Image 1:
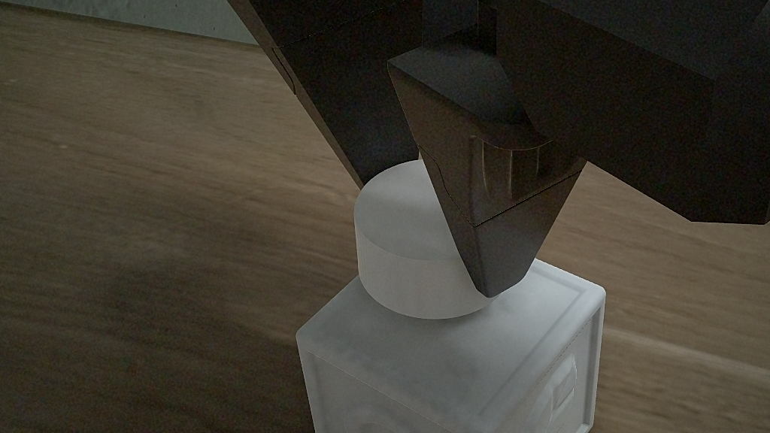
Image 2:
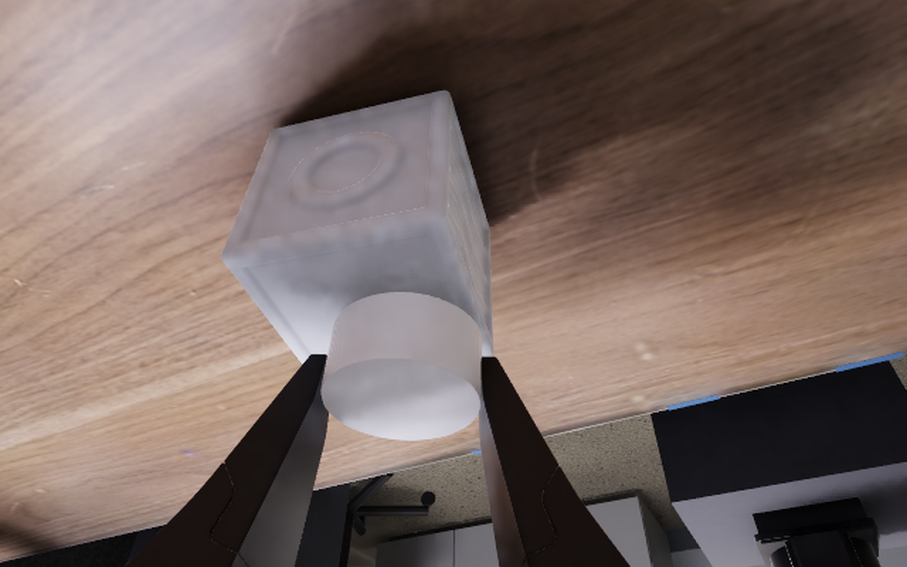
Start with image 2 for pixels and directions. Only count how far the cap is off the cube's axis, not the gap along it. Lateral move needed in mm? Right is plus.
-10.4 mm
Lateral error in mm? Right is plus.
10.4 mm
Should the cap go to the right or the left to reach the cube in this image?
The left
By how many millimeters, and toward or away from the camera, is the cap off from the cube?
2.2 mm away from the camera.
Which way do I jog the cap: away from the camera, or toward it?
toward
